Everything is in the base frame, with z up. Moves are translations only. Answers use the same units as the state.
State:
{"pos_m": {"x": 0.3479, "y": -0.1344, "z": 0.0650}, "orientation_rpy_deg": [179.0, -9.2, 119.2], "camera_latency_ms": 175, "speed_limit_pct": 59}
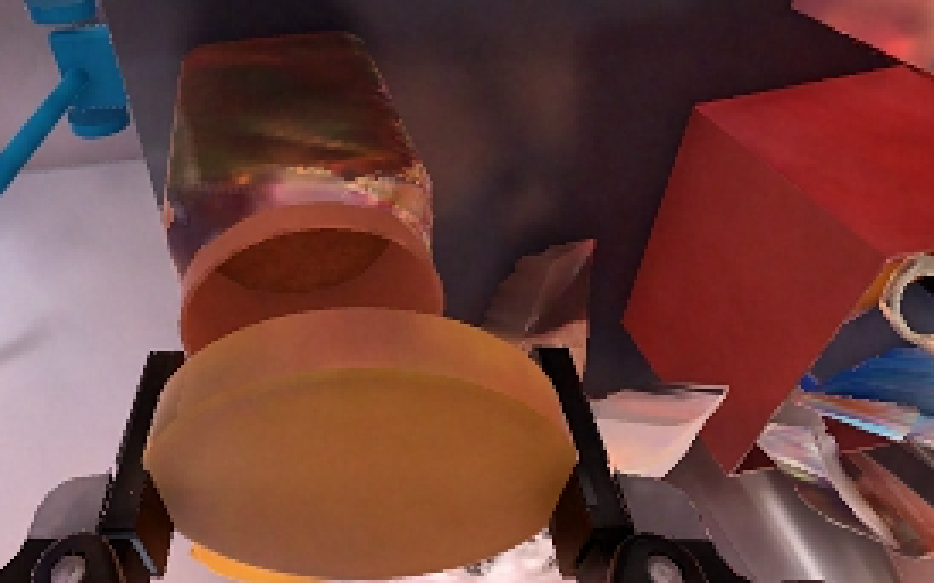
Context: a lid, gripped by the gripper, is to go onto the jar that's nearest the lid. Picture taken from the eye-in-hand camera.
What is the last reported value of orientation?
[179.0, -9.2, 119.2]
